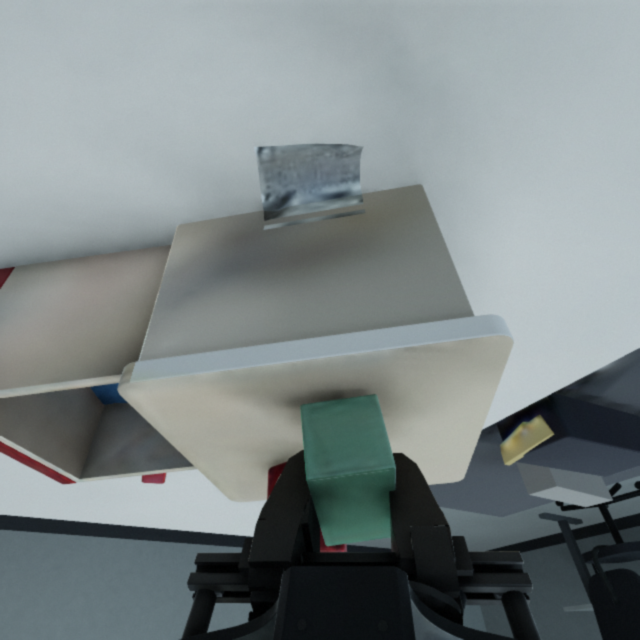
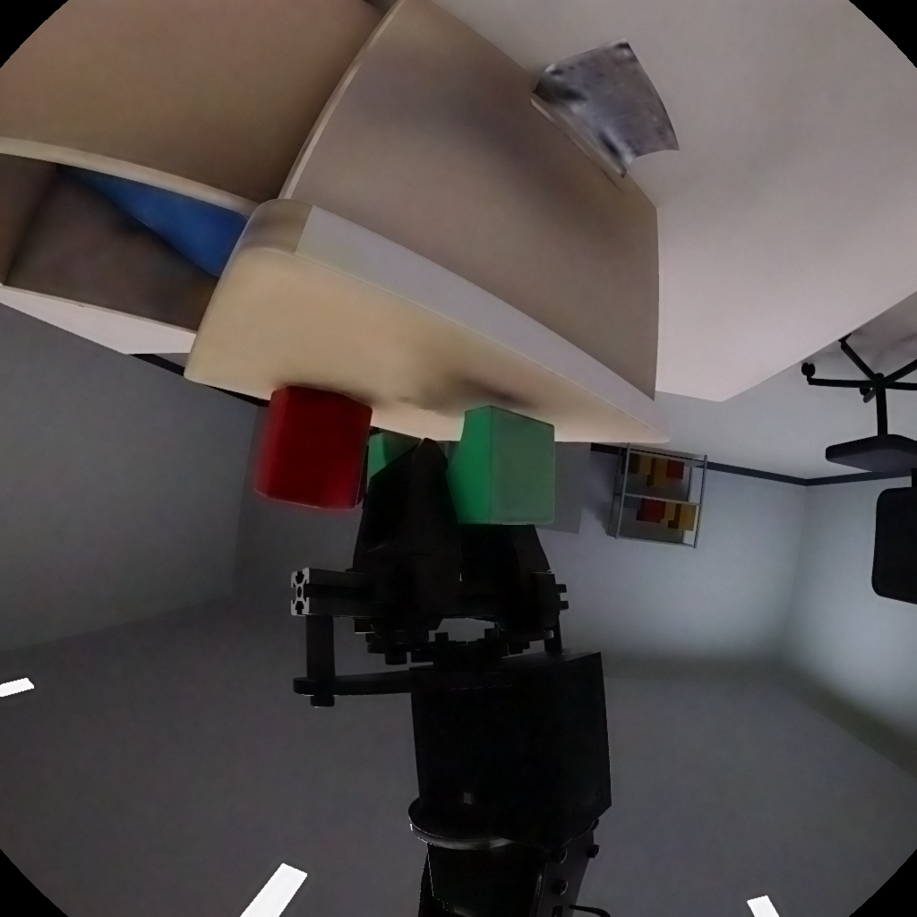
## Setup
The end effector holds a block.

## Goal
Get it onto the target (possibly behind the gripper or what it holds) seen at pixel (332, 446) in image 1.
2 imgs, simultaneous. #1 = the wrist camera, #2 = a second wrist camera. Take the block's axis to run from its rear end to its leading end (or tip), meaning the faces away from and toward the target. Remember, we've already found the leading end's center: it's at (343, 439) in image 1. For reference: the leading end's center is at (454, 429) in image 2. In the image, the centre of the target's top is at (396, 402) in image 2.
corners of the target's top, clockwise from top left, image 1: (103, 382), (528, 331), (462, 482), (232, 503)
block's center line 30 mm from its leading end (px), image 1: (354, 511)
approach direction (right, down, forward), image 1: [-0.05, -0.76, 0.65]
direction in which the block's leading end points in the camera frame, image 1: [-0.09, -0.65, 0.76]
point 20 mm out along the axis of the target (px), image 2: (386, 455)
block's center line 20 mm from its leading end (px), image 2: (452, 490)
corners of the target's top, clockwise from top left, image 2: (244, 228), (677, 445), (429, 440), (181, 379)
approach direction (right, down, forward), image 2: [0.16, -0.98, 0.08]
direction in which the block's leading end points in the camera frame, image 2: [0.02, -0.99, 0.15]
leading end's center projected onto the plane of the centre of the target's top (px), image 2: (458, 402)
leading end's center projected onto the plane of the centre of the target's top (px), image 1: (342, 420)
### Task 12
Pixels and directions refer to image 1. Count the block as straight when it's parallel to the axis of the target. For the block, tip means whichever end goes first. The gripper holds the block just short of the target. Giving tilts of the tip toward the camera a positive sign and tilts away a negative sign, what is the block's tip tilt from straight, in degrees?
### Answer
-8.5°
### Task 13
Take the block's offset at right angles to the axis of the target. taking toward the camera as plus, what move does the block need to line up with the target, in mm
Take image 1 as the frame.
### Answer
-27.6 mm
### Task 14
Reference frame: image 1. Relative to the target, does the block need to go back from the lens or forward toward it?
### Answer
Back from the lens, 27.6 mm.
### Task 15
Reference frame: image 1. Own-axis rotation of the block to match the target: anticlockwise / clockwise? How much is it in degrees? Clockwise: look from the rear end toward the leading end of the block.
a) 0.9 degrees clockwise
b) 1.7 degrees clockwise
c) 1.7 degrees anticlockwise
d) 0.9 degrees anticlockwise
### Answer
c
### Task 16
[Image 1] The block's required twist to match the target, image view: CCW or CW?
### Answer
CCW
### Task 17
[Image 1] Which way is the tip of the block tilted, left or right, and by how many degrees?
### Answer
Left, 2.9 degrees
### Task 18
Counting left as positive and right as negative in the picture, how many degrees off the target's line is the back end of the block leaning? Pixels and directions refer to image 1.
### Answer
-2.9°
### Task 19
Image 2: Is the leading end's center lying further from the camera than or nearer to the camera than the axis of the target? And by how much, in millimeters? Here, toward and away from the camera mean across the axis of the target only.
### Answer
nearer, 18.2 mm
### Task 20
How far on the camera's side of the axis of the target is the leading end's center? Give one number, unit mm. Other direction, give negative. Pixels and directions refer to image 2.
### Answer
18.2
